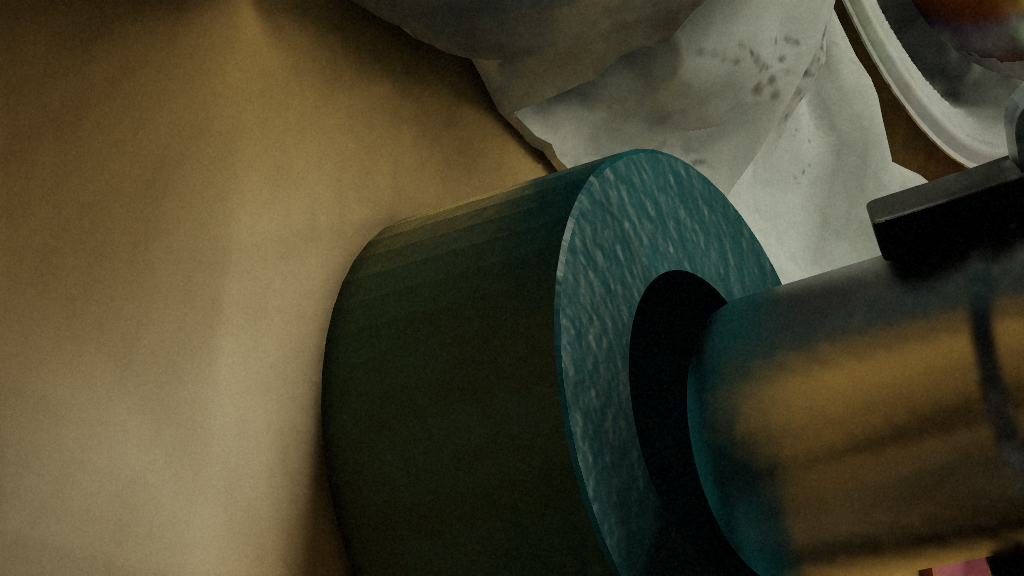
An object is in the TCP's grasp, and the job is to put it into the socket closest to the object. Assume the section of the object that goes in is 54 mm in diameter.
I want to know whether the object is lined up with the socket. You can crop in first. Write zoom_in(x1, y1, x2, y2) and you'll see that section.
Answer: zoom_in(460, 16, 1020, 576)
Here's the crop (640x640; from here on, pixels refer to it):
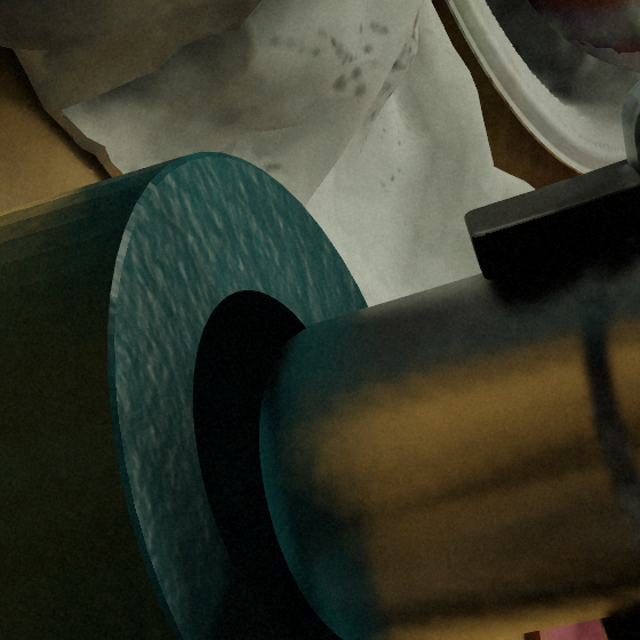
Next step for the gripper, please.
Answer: Shift the object 6.6 mm toward the top of the picture and 8.3 mm to the near side. Then guide it straight in.
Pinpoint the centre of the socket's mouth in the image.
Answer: [285, 462]
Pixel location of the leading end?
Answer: [331, 495]
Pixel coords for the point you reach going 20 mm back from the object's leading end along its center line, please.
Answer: [446, 467]
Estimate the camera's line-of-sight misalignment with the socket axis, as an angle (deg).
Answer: 63
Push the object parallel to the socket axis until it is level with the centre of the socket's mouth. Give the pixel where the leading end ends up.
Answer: [318, 498]
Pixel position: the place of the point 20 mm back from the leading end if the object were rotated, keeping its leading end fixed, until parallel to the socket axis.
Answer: [446, 469]
